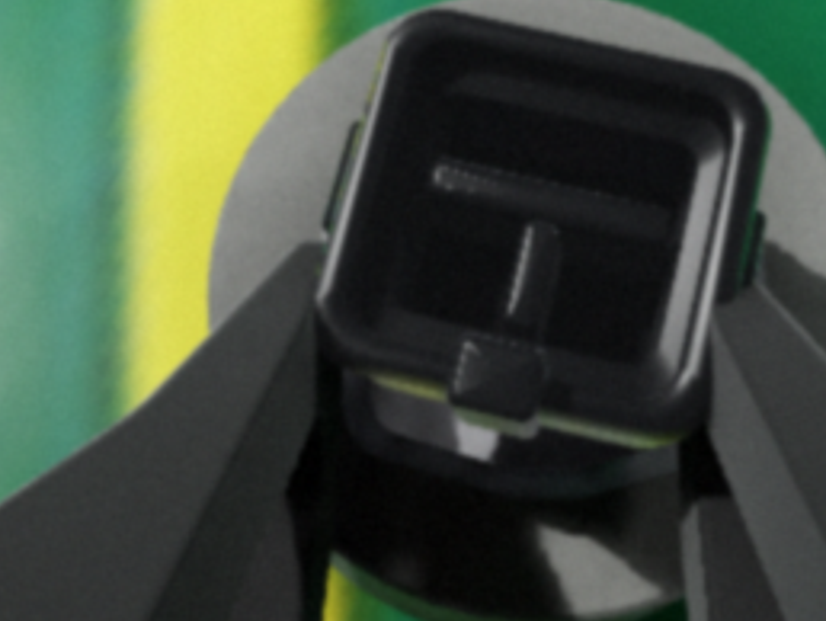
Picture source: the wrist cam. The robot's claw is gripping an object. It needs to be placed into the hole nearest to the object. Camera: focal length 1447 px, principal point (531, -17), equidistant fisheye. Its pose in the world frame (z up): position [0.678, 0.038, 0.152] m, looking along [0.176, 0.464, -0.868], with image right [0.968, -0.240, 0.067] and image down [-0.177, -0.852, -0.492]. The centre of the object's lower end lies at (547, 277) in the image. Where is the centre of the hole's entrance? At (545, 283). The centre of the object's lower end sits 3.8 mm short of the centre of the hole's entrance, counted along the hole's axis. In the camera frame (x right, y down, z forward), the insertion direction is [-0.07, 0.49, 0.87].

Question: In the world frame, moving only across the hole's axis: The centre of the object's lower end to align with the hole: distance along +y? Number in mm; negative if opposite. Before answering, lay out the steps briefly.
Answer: Move right ≈ 0.0 mm, along [0.89, -0.46, 0.00]
Move farther from the camera ≈ 0.7 mm, along [0.46, 0.89, 0.00]
y: 0.0 × -0.46 + 0.7 × 0.89 = 0.6 mm
=> +0.6

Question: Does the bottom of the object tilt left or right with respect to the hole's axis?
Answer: right

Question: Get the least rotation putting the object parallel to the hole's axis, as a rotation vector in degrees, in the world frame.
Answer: [-5, 7, 0]

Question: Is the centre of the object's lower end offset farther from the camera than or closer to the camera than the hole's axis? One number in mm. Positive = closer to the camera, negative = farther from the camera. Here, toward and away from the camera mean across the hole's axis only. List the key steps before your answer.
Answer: Bottom at (547, 277), hole at (545, 283)
Gap along the axis ≈ 3.8 mm
Pushed straight in, it lands at (544, 290)
Its miss has a component of 7.4 px closer to the camera
Scale that way ≈ 10.43 px/mm
Offset = 7.4 / 10.43 = 0.7 mm
=> +0.7

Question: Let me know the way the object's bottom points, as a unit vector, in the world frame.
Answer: [0.11, 0.08, -0.99]

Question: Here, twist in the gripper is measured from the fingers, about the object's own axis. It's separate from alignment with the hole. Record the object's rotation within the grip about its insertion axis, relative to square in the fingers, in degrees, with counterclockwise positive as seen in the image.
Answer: -13°

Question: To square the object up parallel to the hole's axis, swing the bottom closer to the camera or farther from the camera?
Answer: closer

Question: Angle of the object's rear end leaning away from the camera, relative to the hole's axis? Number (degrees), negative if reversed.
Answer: -7
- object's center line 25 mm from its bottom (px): (542, 208)
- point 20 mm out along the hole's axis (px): (564, 205)
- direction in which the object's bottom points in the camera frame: [0.02, 0.39, 0.92]
